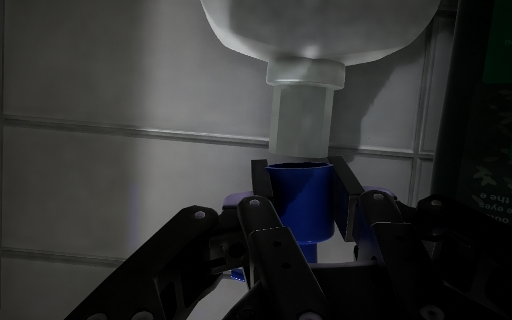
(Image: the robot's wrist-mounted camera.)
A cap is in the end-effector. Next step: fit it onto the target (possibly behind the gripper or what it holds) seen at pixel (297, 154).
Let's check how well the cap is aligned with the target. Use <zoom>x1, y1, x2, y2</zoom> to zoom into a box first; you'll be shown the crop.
<zoom>230, 100, 390, 260</zoom>
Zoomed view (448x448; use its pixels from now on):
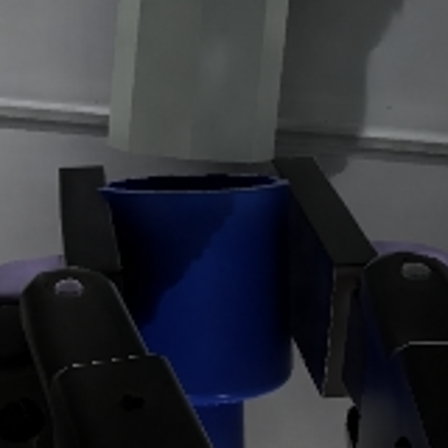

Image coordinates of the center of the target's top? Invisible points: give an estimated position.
(189, 152)

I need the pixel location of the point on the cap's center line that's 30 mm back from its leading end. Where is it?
(197, 371)

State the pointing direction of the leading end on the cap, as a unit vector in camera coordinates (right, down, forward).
[-0.04, -1.00, -0.08]

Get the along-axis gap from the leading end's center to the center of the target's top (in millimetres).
5 mm

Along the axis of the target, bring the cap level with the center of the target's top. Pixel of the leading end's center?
(194, 152)

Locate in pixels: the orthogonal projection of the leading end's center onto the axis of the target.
(186, 183)

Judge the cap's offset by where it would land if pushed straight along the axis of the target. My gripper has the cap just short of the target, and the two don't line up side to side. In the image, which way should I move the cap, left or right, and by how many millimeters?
Left, 1 mm

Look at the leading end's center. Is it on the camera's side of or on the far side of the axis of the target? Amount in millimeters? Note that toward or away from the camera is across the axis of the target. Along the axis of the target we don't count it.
Hard to tell from this view: somewhere between 8 mm to the camera's side and 16 mm to the far side. A closer look or another angle would help.

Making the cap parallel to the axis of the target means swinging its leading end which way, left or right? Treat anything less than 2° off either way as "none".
right

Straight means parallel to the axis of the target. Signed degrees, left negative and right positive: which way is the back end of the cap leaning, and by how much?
+7°
